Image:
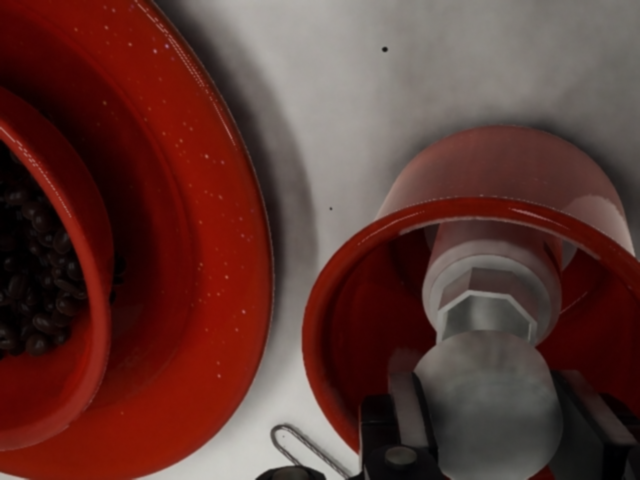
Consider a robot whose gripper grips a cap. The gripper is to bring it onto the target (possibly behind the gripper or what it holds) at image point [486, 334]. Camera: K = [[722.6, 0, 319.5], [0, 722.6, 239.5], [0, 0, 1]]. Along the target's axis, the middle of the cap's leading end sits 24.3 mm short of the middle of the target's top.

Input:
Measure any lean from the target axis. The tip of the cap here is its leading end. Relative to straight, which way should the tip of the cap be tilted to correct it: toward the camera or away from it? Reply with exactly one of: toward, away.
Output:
toward

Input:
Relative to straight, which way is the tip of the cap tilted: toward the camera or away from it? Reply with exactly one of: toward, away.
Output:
away

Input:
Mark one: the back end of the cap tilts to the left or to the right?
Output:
right

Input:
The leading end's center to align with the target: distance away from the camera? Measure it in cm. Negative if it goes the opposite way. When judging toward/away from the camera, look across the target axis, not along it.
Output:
0.04

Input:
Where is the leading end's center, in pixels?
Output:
(479, 391)

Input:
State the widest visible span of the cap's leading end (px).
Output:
144

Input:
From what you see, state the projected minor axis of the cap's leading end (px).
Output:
118

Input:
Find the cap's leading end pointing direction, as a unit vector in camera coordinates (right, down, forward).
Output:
[0.02, -0.39, 0.92]

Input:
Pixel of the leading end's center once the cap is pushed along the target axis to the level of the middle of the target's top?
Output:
(487, 333)

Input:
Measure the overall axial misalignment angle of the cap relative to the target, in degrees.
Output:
15.2
